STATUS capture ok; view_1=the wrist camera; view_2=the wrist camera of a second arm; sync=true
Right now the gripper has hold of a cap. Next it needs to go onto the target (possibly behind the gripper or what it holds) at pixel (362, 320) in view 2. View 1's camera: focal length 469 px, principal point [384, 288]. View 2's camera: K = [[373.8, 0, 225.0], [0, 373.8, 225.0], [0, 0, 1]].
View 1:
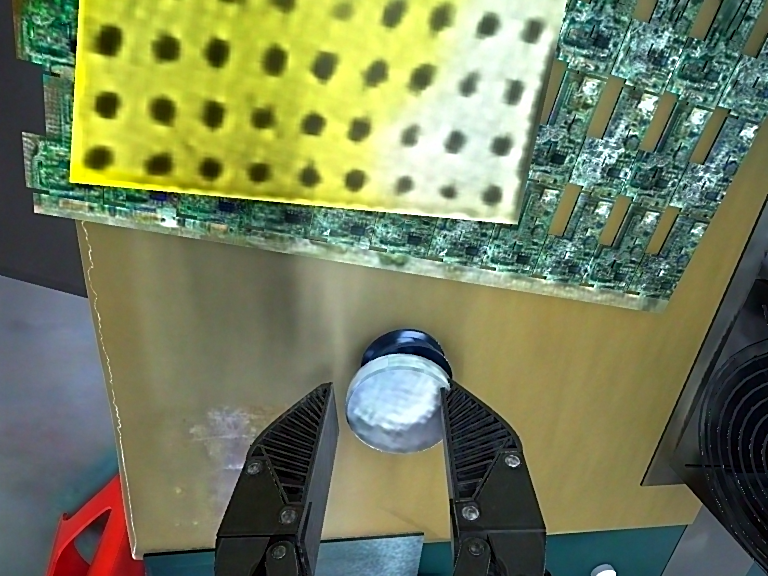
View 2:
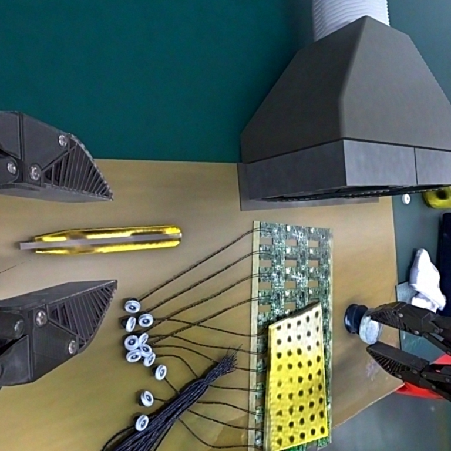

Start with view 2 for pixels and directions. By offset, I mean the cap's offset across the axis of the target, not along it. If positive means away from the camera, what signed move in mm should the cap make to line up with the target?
-2.2 mm

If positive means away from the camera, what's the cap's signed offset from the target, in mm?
+2.2 mm

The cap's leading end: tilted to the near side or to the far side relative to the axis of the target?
near side

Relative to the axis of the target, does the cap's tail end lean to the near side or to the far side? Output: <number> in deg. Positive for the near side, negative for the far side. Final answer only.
-4.2

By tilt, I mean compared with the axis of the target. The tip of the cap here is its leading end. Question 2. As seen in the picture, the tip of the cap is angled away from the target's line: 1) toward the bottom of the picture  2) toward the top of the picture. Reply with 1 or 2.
2

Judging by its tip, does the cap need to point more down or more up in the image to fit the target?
down
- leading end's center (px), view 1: [401, 398]
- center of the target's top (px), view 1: [408, 384]
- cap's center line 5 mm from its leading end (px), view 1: [401, 406]
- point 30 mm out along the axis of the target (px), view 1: [423, 431]
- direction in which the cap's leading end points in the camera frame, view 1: [0.02, -0.44, 0.90]
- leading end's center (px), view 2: [369, 324]
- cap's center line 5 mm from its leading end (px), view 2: [372, 326]
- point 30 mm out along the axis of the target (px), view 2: [383, 323]
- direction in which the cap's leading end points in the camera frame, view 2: [-0.63, -0.12, 0.76]
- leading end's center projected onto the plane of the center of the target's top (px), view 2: [362, 323]
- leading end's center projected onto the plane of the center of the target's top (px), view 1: [397, 385]

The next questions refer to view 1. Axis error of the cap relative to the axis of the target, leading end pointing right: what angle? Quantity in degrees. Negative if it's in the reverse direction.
9.3

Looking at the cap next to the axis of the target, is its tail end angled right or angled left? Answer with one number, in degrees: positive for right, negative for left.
-9.3

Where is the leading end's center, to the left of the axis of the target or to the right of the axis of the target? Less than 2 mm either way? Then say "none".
left
